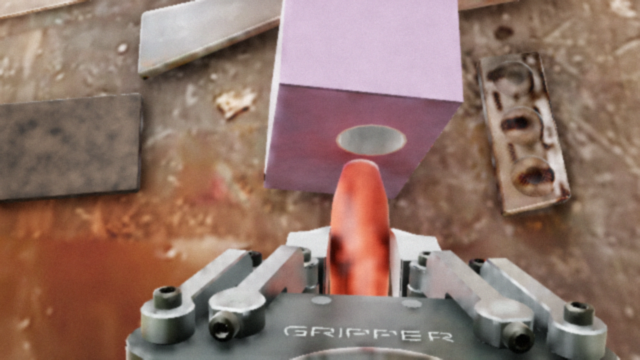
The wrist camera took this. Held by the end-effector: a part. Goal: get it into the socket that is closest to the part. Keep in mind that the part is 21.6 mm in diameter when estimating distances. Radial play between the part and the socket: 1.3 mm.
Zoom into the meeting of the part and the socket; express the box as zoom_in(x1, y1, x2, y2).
zoom_in(250, 80, 530, 360)
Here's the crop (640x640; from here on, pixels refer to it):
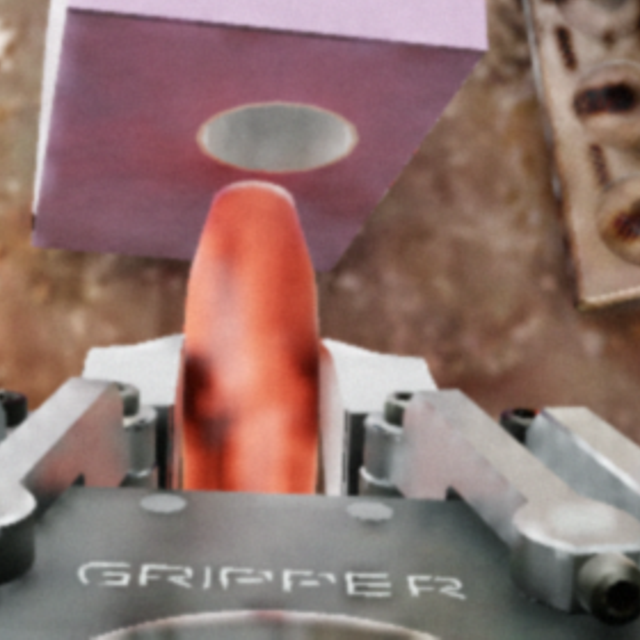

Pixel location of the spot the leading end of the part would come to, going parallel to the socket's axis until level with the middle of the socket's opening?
(253, 171)

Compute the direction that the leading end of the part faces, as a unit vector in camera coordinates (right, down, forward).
[0.05, -0.85, 0.52]

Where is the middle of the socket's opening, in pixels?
(276, 139)

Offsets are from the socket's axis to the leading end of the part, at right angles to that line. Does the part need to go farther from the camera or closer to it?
Closer to the camera, by 12.7 mm.

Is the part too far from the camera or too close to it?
Too far from the camera, by 12.7 mm.

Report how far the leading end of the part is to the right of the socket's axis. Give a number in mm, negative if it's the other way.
-3.9

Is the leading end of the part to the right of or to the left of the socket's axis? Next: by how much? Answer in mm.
3.9 mm left

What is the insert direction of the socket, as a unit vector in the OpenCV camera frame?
[0.04, -0.92, 0.38]

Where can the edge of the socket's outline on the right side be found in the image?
(352, 139)

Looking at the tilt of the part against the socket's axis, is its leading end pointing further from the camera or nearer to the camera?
Further

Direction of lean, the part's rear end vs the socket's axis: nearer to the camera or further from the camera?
Nearer

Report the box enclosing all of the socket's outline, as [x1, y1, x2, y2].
[201, 104, 352, 171]

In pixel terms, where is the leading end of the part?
(253, 203)

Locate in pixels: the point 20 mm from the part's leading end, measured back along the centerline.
(251, 307)
